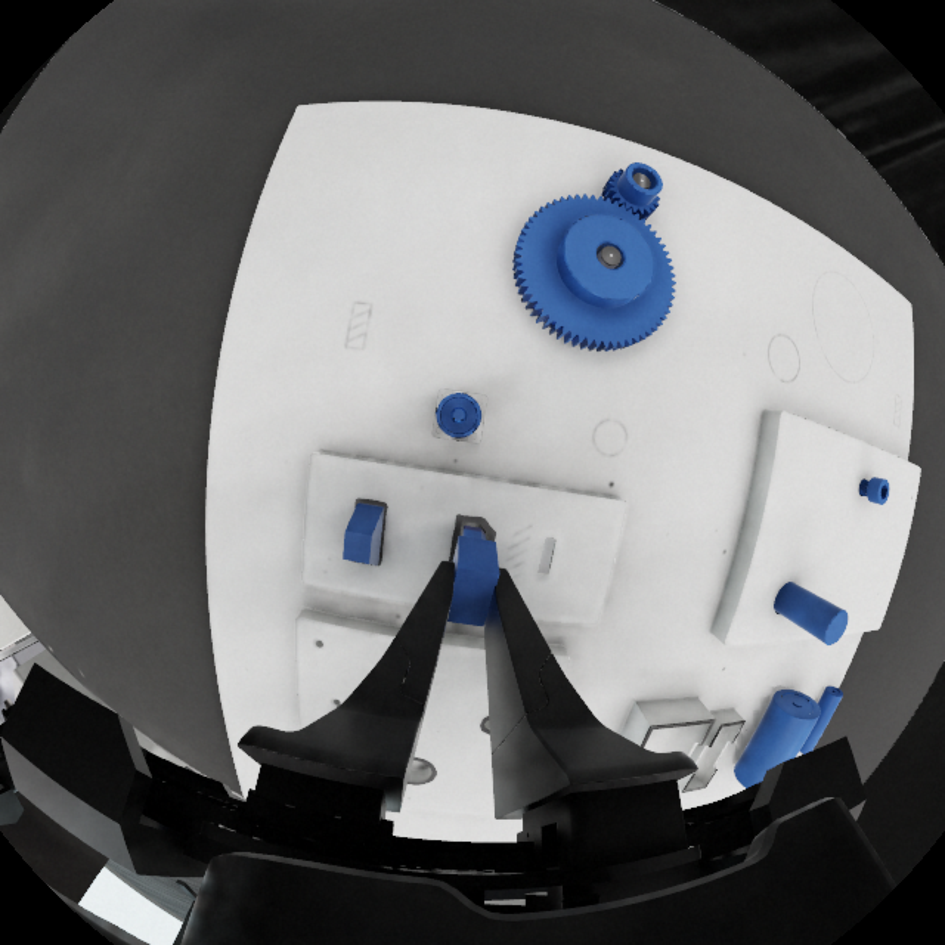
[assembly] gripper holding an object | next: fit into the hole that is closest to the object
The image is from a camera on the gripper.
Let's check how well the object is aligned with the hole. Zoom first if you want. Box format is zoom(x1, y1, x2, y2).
zoom(420, 480, 570, 630)
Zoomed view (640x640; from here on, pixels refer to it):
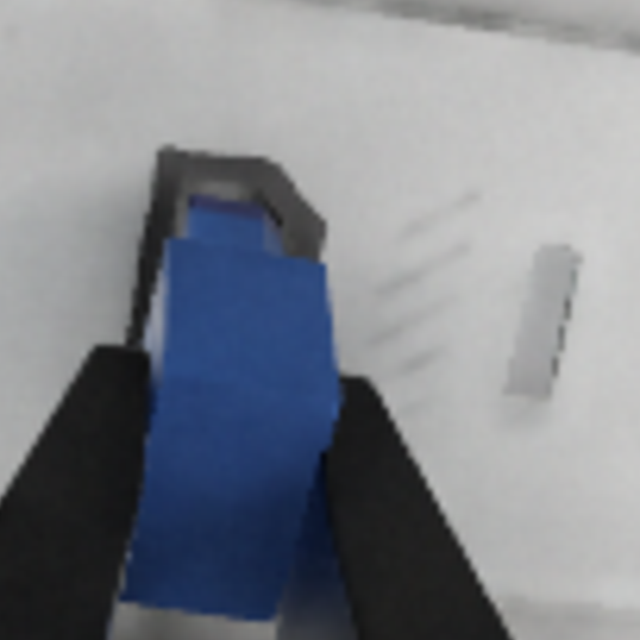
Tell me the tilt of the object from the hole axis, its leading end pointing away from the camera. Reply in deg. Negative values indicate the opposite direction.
-16.5
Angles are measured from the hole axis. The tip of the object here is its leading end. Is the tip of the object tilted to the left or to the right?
The tip is tilted to the right.
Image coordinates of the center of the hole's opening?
(224, 291)
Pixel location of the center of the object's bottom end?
(217, 287)
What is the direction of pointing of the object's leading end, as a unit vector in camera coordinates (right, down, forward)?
[-0.01, -0.40, 0.92]
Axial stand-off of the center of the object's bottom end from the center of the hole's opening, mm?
4 mm
